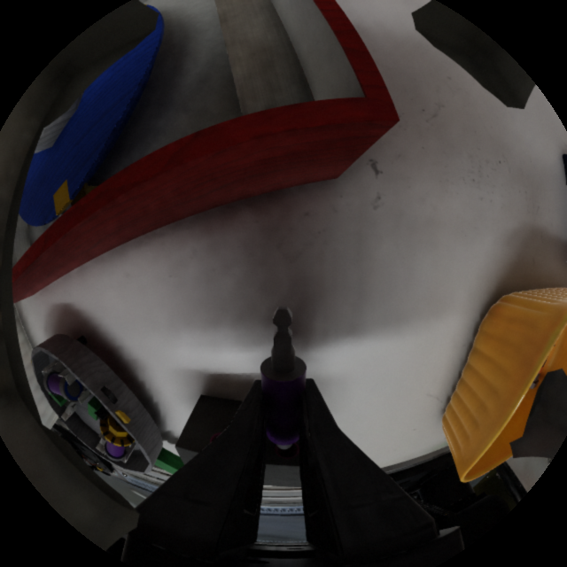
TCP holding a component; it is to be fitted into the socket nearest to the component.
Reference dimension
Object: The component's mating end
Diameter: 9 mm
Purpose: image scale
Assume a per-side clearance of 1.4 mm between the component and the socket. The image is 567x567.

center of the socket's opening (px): x=287, y=449
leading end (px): x=284, y=445
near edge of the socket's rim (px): x=286, y=457
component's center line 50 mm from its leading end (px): x=283, y=381
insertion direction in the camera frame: [-0.05, 0.96, 0.26]
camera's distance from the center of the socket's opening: 13.6 cm
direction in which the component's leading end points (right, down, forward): [0.01, 0.96, 0.28]
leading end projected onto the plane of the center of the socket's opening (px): x=283, y=449
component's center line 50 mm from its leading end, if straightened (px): x=290, y=380
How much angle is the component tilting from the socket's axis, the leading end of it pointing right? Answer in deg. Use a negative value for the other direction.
3
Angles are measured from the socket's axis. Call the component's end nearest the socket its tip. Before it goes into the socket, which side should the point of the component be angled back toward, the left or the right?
It should be angled back toward the left.
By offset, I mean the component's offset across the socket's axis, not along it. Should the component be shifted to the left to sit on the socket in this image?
No
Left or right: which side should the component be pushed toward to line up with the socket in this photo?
right
